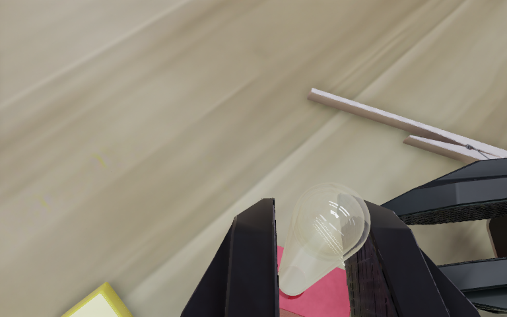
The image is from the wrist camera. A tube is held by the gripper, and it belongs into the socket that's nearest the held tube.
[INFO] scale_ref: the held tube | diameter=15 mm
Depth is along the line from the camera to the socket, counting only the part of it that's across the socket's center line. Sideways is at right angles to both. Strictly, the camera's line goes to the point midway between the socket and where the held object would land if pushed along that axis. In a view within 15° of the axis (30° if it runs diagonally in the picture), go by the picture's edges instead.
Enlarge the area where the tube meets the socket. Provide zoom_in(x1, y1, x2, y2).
zoom_in(270, 207, 380, 317)
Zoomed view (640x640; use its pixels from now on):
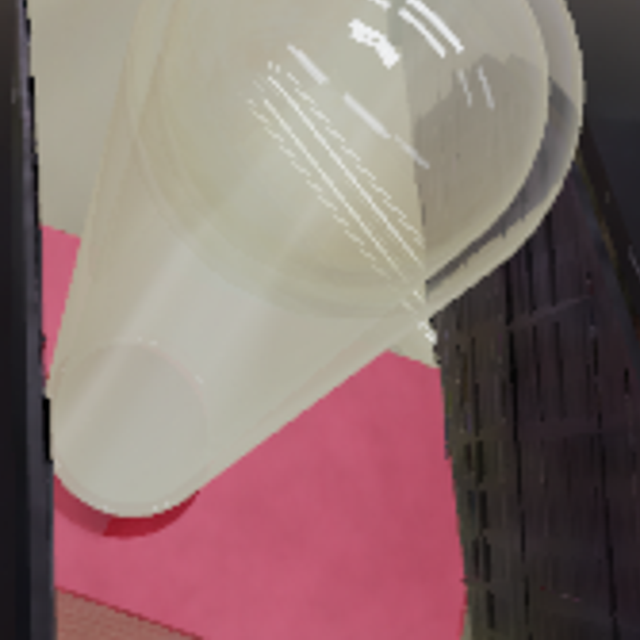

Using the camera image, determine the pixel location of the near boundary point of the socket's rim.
(36, 480)

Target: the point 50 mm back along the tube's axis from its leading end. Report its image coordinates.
(166, 368)

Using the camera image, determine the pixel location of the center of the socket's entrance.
(118, 438)

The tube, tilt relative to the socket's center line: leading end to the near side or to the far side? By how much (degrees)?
Far side, 14°

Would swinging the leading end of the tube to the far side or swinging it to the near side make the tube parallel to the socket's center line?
Near side

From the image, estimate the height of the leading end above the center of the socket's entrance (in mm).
4.4 mm

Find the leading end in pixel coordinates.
(129, 423)

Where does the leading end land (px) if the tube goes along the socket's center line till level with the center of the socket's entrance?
(115, 430)

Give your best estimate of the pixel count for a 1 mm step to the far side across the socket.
11.2

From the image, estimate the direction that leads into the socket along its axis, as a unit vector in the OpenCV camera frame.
[-0.20, 0.39, 0.90]
